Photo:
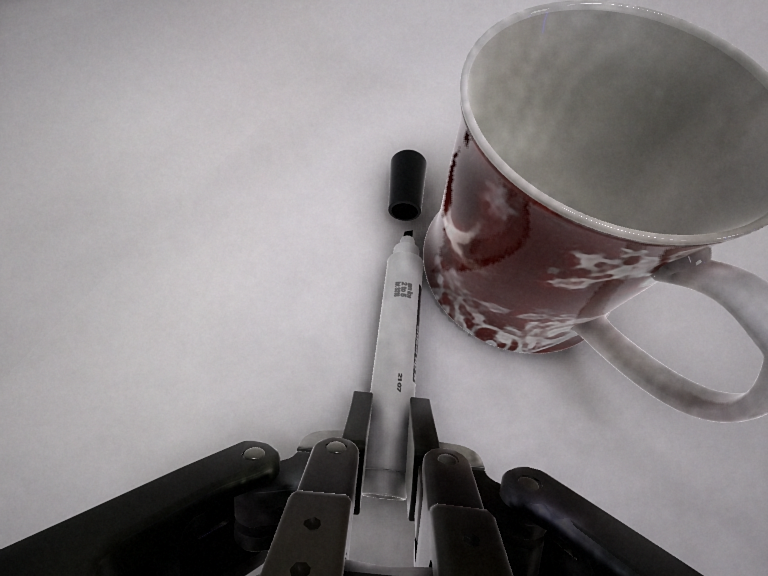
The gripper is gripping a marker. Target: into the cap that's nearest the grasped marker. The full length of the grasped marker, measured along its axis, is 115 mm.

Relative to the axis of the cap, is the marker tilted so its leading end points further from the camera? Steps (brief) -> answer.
Leading end at (409, 231)
50 mm back along its center line: (400, 320)
If it were straight, that would be at (400, 327)
The difference has a component of 5.5 px nearer to the camera
At about 0.81 px/mm, that's 5.5 / 0.81 = 6.8 mm
Its rear end leans asin(6.8 / 50) = 8° that way, so its leading end points further from the camera
Final answer: yes
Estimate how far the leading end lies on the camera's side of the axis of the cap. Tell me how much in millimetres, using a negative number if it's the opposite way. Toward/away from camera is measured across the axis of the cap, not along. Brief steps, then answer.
Leading end at (409, 231), cap at (404, 211)
Gap along the axis ≈ 10.3 mm
Pushed straight in, it lands at (410, 214)
Its miss has a component of 2.0 px further from the camera
Scale that way ≈ 1.22 px/mm
Offset = 2.0 / 1.22 = 1.6 mm
Final answer: -1.6
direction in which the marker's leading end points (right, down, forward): [0.11, -0.83, 0.54]
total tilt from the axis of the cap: 8°
